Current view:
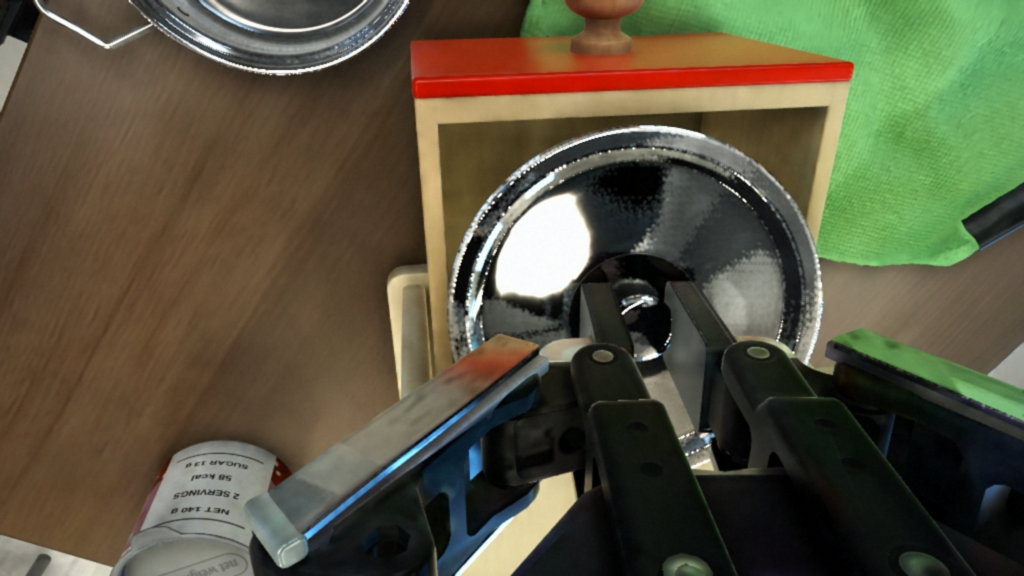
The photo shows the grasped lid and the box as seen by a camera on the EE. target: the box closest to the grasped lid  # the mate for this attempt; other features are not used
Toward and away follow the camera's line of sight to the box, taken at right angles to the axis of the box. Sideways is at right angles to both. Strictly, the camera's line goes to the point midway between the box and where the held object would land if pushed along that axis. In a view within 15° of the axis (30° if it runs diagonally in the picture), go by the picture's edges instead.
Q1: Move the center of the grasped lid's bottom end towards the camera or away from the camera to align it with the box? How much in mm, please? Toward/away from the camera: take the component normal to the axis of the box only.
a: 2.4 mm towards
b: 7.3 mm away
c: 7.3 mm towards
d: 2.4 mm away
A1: b
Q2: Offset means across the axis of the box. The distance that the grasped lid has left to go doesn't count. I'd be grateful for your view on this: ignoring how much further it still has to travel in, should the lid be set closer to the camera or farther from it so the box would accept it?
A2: farther
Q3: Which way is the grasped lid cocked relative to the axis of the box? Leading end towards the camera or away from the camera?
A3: Away
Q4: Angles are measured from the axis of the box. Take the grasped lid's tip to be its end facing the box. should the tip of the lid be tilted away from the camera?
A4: no
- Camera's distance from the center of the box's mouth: 19.5 cm
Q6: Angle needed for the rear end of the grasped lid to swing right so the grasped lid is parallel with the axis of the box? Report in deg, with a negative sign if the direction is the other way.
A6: 1
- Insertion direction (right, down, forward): [-0.14, -0.46, 0.88]
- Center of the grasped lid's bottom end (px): [632, 313]
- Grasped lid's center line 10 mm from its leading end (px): [639, 326]
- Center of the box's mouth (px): [625, 308]
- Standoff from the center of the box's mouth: 14.4 mm
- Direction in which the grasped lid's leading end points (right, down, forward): [0.00, -0.30, 0.96]
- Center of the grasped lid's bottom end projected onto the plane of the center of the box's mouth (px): [617, 289]
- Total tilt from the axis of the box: 13°
